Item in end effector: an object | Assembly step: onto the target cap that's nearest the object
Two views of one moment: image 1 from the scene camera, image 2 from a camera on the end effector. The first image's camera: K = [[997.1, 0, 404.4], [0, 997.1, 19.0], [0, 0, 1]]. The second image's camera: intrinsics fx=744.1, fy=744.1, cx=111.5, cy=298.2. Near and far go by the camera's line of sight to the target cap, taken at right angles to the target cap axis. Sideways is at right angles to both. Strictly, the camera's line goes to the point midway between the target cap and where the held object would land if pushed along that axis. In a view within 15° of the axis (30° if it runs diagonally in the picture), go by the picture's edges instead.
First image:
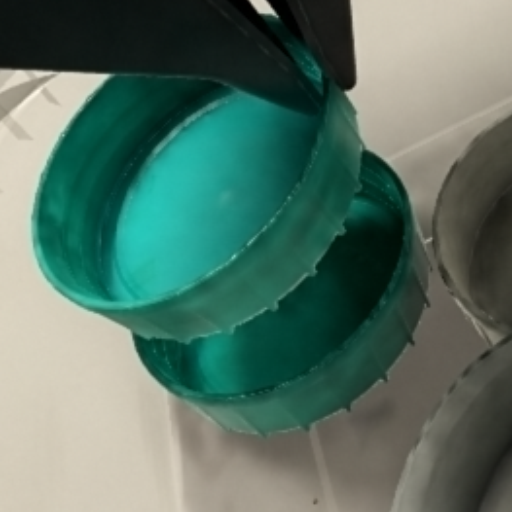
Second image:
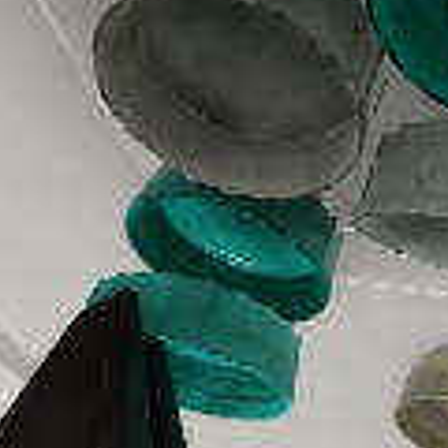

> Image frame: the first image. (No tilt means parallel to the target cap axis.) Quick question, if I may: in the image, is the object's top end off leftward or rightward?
It is off 8.2° leftward.
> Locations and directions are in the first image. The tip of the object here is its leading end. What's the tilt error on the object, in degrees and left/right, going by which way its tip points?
8.2° right
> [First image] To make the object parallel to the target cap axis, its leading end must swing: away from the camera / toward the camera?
toward
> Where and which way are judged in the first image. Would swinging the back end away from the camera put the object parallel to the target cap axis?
yes
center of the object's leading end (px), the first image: (227, 195)
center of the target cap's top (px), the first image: (269, 255)
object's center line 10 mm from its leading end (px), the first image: (185, 154)
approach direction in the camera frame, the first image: [0.33, 0.74, 0.59]
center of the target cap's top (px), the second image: (222, 264)
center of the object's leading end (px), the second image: (195, 319)
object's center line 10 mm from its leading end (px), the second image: (180, 369)
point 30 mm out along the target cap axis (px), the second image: (156, 402)
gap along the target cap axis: 13 mm
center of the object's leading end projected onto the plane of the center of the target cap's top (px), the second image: (221, 264)
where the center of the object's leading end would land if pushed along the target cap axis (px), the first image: (268, 254)
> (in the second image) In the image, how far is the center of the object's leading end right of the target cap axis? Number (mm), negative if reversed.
0
